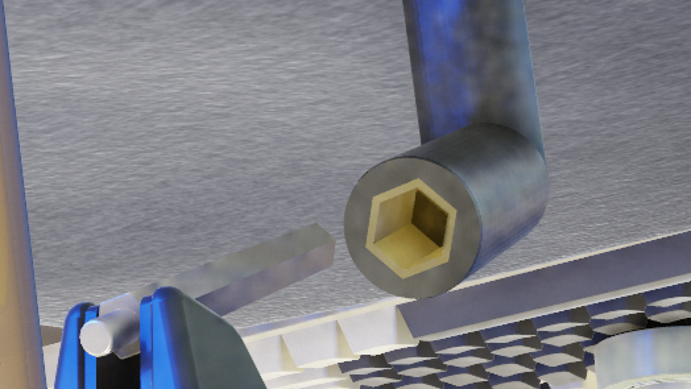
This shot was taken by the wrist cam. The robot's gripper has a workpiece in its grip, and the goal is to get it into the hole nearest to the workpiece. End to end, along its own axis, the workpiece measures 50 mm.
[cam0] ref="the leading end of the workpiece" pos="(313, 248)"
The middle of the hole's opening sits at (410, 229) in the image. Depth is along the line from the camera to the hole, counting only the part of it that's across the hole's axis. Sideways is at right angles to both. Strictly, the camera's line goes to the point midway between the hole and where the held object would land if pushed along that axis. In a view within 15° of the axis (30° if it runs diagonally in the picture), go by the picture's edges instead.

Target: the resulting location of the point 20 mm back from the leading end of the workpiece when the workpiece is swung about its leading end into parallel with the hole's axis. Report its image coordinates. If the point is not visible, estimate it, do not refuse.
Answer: (233, 289)
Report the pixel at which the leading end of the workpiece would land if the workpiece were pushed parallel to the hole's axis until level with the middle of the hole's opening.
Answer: (396, 206)
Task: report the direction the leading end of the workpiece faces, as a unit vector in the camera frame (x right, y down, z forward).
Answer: [0.36, -0.17, 0.92]
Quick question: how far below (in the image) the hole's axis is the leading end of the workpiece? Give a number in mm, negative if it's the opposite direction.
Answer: -3.2
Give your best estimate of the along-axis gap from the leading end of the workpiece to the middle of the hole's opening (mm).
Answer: 26.3
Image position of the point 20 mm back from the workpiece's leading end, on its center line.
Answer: (241, 278)
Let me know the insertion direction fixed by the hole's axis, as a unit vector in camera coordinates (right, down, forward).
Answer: [0.40, -0.22, 0.89]
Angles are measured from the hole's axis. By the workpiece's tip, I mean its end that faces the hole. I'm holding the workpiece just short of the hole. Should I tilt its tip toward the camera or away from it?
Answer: Toward the camera.
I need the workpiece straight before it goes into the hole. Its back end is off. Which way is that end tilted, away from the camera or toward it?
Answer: Toward the camera.
